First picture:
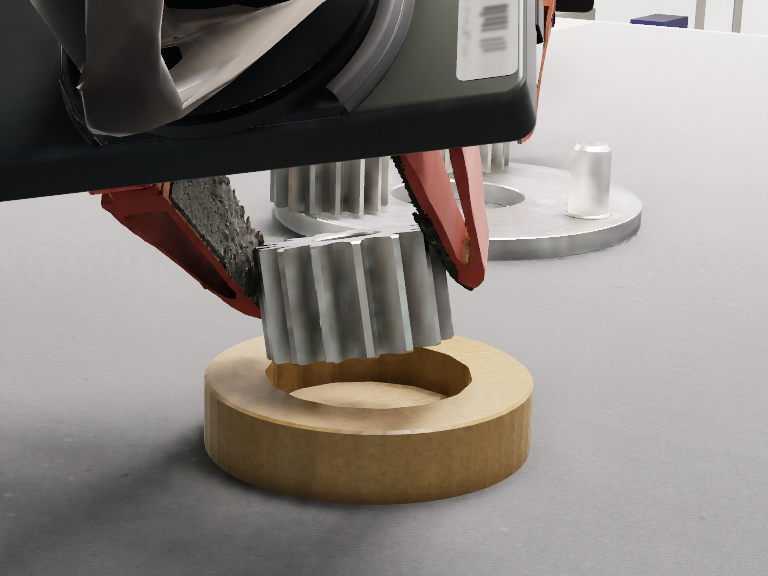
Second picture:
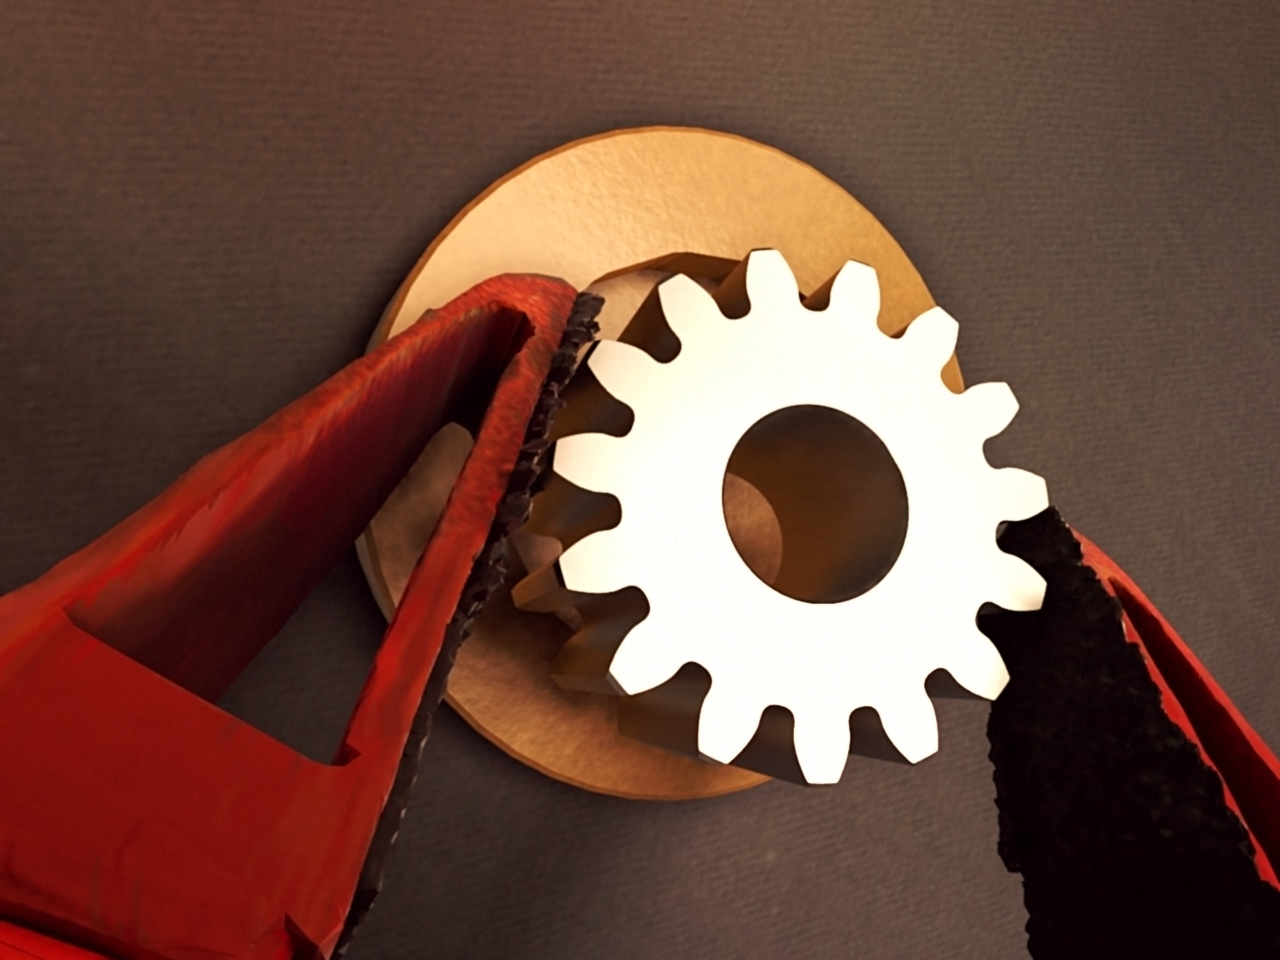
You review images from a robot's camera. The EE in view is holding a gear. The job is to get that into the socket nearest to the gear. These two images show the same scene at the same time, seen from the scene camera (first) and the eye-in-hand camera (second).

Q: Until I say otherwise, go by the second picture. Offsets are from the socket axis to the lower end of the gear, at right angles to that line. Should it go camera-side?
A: No.
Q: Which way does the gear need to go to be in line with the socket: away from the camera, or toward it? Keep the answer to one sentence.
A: It needs to go away from the camera.
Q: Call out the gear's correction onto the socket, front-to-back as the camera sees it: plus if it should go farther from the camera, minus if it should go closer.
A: +3 mm
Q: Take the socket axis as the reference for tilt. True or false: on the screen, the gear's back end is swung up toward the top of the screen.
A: True
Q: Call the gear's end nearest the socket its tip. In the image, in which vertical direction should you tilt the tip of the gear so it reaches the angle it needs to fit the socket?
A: Up
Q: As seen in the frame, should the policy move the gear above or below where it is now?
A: Above
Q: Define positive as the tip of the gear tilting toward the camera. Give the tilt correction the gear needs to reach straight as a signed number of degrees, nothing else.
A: 7.7
